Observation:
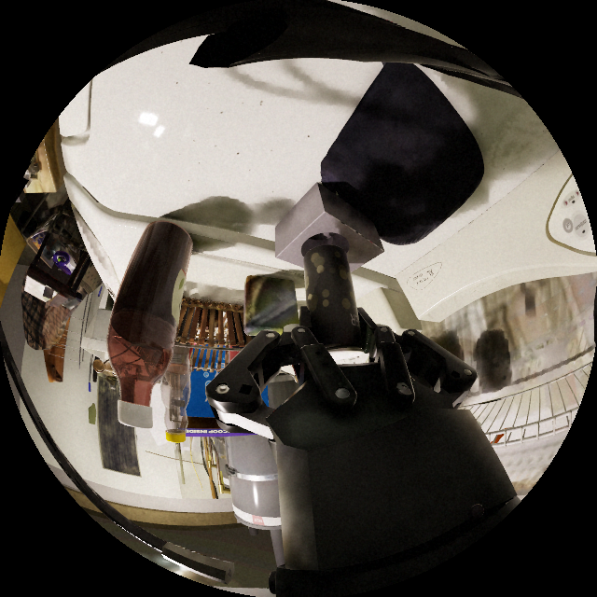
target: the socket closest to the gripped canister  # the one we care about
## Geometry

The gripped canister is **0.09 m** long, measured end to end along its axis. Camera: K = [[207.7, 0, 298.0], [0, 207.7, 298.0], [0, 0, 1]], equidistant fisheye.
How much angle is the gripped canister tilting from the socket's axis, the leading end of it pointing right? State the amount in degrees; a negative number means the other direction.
1
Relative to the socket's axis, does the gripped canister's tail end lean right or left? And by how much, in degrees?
Left, 1°
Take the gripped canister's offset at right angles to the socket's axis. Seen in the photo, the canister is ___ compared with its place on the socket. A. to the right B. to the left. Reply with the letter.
B
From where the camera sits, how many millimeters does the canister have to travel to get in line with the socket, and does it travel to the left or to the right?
1.7 mm, to the right
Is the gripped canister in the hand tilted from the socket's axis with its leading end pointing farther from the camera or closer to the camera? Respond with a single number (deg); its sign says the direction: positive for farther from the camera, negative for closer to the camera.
-1
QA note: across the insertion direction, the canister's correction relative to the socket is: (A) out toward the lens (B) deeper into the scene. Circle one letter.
A
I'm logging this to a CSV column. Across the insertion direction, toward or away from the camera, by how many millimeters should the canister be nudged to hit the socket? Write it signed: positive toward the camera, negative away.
2.6
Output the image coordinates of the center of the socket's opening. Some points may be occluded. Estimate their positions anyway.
[325, 249]
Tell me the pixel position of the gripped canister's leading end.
[325, 257]
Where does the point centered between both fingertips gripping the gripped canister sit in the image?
[330, 315]
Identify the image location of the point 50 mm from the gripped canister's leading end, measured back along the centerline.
[332, 307]
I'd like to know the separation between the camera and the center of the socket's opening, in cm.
19.5 cm
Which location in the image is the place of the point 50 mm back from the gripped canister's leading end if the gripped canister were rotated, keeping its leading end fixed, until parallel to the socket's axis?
[333, 307]
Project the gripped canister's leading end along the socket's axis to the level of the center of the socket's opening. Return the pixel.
[324, 251]
